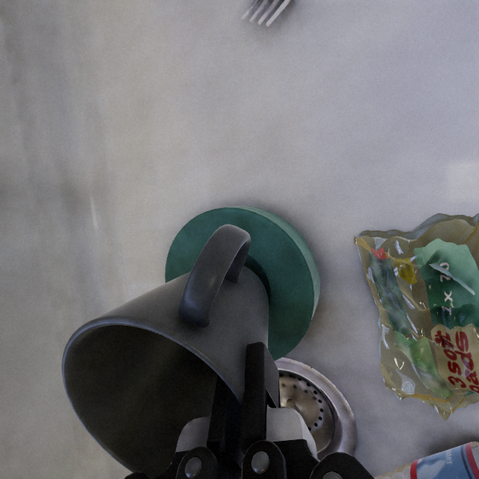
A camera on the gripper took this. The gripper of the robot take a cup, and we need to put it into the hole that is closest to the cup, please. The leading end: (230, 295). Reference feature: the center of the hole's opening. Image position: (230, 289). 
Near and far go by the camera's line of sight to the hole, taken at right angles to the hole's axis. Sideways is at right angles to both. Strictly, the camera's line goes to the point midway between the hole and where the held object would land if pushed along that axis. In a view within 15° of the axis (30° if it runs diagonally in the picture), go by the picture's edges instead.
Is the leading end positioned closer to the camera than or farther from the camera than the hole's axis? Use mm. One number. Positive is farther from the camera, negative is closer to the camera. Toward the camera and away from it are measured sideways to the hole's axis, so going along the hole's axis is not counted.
-1
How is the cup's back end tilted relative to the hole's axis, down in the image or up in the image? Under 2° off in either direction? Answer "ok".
Down
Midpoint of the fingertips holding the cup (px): (249, 357)
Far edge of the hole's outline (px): (204, 309)
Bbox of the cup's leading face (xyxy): [194, 259, 268, 329]
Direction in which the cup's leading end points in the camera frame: [0.30, -0.31, 0.90]
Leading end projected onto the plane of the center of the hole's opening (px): (234, 292)
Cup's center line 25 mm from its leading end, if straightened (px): (213, 309)
